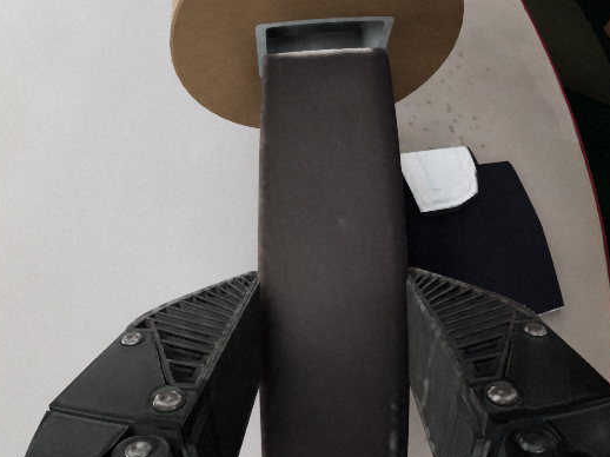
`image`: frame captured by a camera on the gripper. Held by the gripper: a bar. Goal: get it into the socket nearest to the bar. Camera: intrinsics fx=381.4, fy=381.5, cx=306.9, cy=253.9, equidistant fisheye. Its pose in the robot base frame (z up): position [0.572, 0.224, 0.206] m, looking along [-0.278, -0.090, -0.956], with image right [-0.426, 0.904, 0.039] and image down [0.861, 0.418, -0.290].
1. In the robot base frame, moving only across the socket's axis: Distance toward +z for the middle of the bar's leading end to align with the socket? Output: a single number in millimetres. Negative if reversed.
0
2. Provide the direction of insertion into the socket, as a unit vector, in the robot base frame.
[-0.81, -0.59, 0.00]
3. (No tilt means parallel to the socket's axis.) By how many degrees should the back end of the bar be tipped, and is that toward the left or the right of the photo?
12°, toward the right.
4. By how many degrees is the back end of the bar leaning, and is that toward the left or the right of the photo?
12°, toward the left.
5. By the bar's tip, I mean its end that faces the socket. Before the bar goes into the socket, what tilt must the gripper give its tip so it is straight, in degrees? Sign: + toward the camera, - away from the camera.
-6°
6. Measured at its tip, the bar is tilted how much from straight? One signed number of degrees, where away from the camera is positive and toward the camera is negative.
-6°
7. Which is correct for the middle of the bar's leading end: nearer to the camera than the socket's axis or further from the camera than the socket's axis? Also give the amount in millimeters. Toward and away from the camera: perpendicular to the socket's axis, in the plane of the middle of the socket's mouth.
0 mm
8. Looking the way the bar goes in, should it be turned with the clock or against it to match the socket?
With it
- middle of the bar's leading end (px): (326, 66)
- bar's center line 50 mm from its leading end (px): (331, 202)
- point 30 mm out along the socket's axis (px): (344, 106)
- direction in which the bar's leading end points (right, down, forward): [-0.01, -0.99, 0.13]
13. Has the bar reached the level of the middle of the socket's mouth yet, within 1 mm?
no
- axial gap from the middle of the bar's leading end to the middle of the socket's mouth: 11 mm
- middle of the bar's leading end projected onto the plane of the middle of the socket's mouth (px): (320, 46)
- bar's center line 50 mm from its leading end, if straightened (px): (363, 190)
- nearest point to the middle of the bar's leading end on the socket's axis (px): (331, 66)
